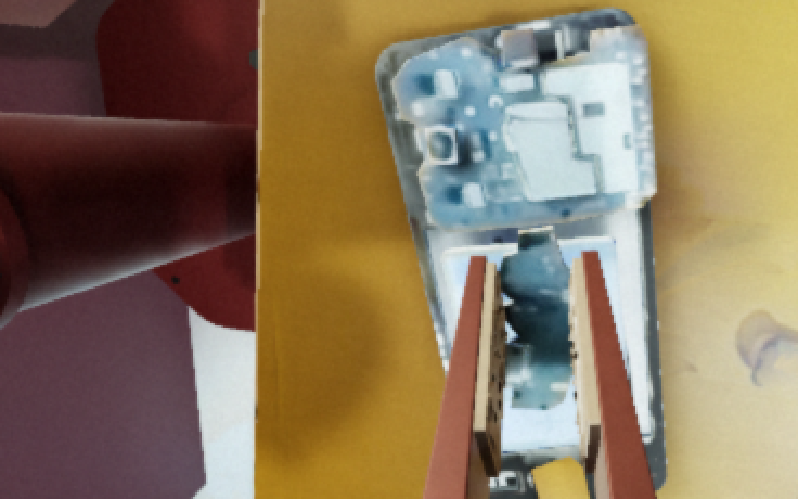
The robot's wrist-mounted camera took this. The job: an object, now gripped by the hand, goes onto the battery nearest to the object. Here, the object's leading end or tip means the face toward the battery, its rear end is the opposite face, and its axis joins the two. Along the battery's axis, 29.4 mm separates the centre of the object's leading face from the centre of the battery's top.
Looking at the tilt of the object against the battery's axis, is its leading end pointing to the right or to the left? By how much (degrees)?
0°
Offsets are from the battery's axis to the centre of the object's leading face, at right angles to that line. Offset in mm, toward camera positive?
23 mm
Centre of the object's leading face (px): (542, 322)
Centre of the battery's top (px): (543, 352)
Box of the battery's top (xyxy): [438, 227, 635, 457]
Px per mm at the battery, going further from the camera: 2.7
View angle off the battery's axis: 26°
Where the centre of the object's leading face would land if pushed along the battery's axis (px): (542, 287)
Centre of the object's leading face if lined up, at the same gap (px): (543, 401)
